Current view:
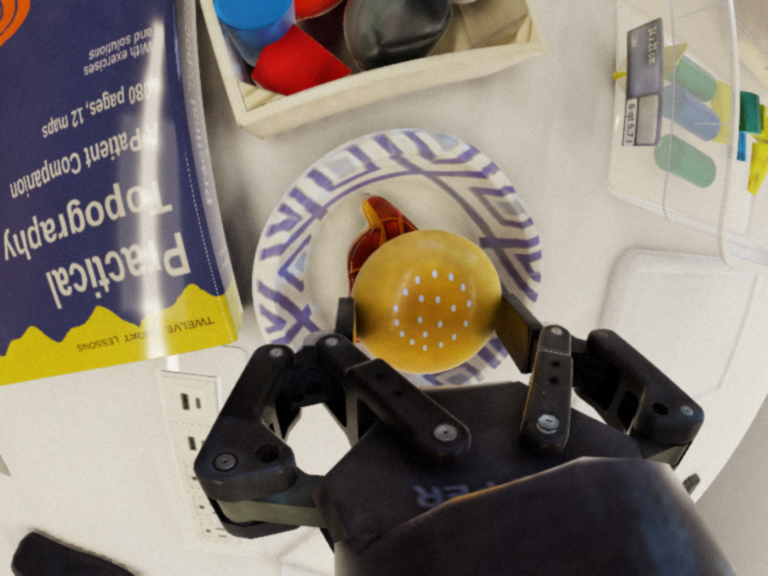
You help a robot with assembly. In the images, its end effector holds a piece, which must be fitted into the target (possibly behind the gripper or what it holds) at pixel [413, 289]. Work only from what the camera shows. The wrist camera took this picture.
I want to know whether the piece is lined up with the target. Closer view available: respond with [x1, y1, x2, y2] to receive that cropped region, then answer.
[240, 0, 670, 430]
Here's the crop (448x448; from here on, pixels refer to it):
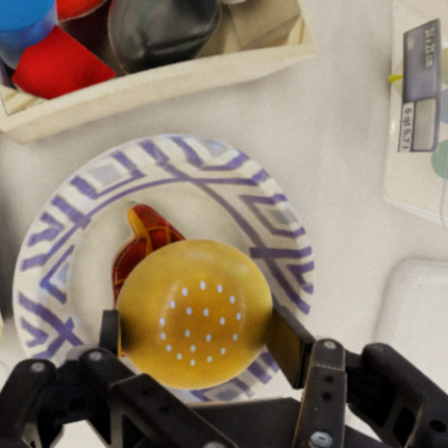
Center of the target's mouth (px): [180, 301]
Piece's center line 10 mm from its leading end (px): [199, 326]
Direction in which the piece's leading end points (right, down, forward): [-0.07, -0.33, 0.94]
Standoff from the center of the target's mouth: 0.0087 m
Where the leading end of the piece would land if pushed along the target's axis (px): [189, 310]

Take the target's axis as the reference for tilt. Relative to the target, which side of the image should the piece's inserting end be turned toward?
Left

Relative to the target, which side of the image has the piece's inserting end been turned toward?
Right

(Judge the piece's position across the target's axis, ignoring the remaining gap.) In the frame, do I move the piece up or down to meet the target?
up

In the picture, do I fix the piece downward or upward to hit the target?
Fix it upward in the picture.
